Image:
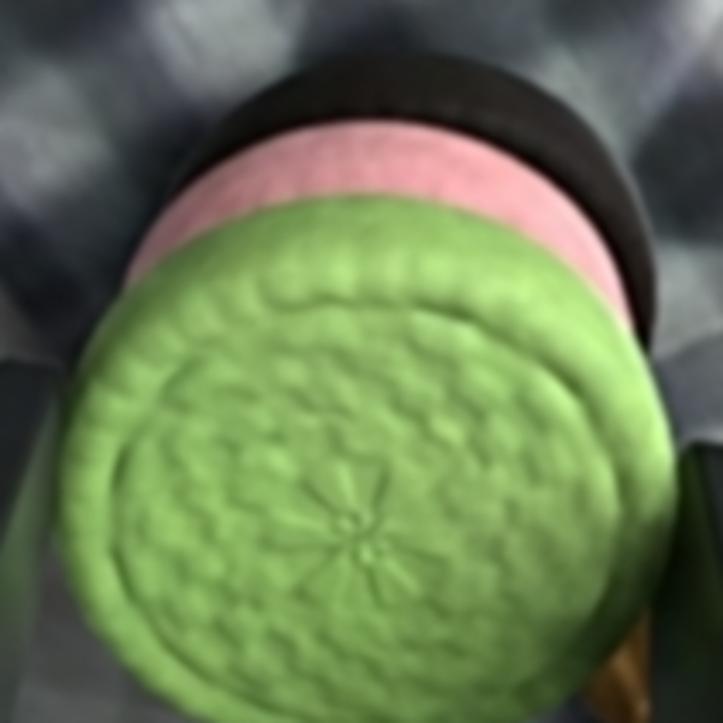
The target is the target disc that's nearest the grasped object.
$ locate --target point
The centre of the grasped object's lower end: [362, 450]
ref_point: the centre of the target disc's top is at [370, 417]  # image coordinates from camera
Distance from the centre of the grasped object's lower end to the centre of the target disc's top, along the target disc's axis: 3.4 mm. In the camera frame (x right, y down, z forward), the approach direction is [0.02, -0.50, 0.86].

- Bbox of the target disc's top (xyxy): [112, 192, 631, 604]
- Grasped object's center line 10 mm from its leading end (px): [361, 536]
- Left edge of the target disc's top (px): [109, 415]
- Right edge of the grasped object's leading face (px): [651, 452]
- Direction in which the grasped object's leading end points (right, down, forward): [0.02, -0.40, 0.91]
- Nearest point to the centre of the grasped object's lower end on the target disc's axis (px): [370, 447]
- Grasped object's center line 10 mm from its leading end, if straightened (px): [361, 550]
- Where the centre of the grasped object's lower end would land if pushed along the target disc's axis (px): [362, 420]

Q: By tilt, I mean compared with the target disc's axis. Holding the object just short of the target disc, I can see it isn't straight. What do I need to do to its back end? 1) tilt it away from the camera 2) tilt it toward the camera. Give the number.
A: 1
